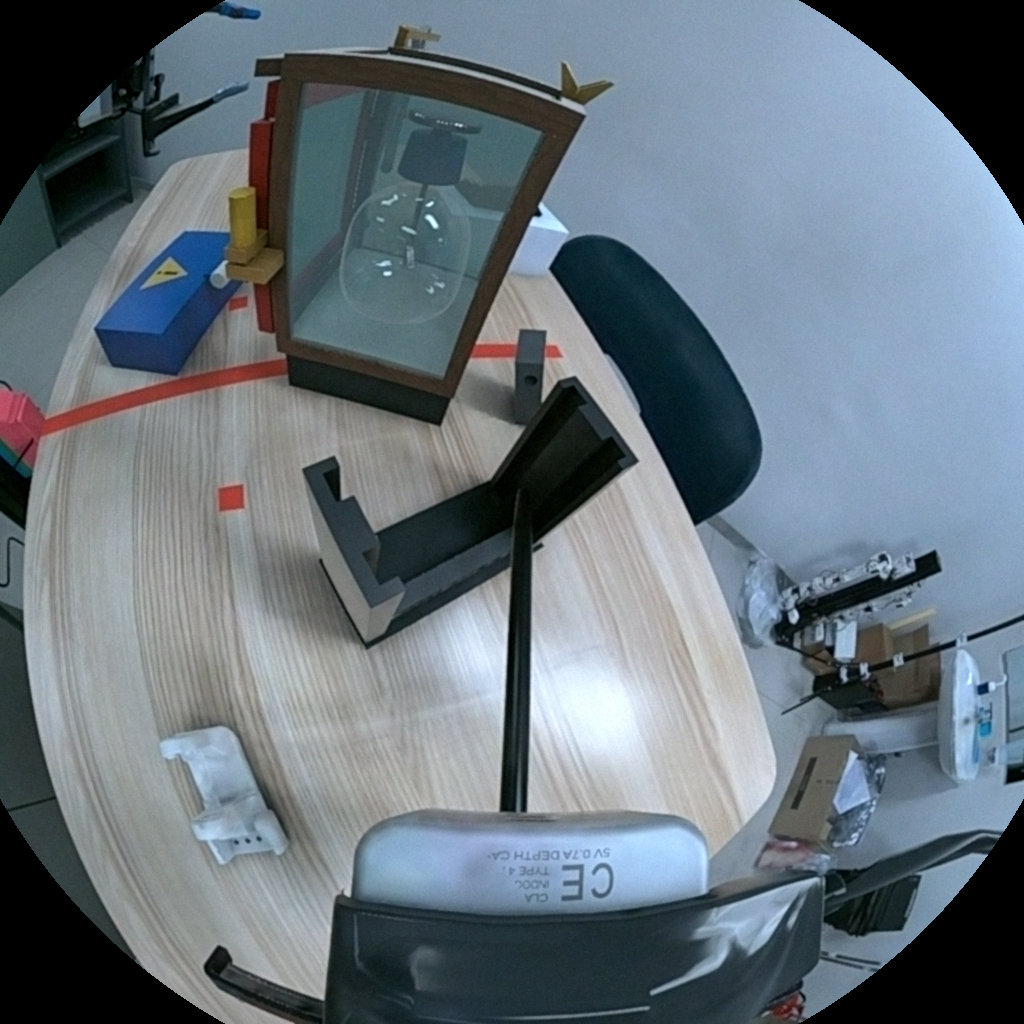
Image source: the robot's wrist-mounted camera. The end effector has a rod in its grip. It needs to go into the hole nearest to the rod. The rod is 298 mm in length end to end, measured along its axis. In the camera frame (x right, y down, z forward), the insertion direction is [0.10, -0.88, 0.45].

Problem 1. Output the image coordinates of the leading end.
(523, 490)

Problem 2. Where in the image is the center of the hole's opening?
(530, 380)

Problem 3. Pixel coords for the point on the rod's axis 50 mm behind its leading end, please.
(522, 557)

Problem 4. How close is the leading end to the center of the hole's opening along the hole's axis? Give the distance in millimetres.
101.7 mm

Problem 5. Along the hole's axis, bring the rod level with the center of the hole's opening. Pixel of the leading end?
(535, 375)

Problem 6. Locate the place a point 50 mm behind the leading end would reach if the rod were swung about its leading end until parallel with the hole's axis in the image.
(515, 566)

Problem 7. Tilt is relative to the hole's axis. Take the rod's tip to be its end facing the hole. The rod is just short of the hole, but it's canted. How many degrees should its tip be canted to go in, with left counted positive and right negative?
-3°

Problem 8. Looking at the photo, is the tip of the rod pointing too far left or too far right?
It's pointing too far left.

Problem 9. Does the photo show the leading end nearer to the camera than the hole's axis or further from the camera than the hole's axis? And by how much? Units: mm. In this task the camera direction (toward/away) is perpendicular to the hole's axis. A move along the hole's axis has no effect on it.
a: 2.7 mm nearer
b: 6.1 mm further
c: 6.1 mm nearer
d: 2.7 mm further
c

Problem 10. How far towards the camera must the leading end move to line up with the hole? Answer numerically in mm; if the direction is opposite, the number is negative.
-6.1

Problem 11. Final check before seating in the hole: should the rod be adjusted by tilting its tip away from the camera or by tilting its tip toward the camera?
It should be adjusted by tilting its tip 14° toward the camera.

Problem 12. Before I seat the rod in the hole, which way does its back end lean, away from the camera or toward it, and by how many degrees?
Toward the camera, by 14 degrees.

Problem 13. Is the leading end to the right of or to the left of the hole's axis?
right

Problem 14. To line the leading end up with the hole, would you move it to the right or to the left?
left
